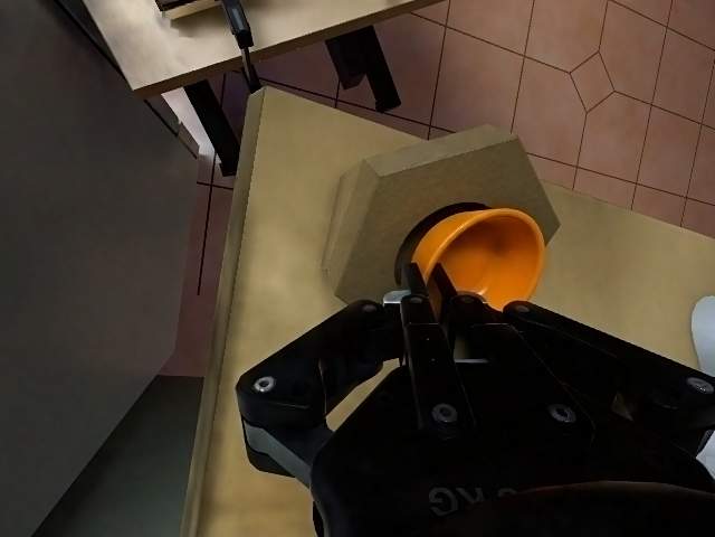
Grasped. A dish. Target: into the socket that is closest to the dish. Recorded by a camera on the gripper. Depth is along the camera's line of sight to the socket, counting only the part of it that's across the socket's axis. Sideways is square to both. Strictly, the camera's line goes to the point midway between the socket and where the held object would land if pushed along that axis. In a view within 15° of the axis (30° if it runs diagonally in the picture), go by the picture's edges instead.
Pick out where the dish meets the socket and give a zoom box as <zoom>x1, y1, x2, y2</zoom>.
<zoom>370, 120, 570, 320</zoom>
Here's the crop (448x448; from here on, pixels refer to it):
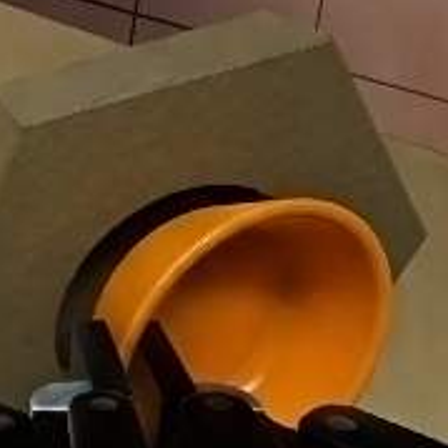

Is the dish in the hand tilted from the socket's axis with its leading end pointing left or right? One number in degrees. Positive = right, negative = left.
-10

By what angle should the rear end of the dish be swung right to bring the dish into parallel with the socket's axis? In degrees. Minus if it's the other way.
-10
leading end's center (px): (188, 318)
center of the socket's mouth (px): (183, 312)
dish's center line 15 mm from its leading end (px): (225, 343)
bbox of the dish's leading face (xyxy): [87, 206, 283, 418]
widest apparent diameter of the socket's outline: 281 px
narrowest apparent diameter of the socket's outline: 199 px
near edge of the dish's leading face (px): (126, 249)
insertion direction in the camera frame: [-0.24, -0.55, 0.80]
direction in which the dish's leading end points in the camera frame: [-0.35, -0.41, 0.84]
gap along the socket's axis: 6 mm
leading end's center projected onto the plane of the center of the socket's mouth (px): (177, 306)
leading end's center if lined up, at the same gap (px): (194, 324)
